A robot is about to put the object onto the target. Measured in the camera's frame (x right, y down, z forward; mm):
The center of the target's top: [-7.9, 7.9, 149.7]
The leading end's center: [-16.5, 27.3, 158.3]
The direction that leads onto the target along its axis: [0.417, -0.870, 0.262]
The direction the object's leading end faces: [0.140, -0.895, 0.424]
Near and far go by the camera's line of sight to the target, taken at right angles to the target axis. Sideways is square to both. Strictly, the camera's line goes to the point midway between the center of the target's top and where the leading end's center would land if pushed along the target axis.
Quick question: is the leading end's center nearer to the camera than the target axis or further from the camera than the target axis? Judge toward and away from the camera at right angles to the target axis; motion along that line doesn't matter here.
further

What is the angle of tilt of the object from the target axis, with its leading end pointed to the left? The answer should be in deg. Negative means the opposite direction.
+15

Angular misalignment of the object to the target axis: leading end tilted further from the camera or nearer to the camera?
further
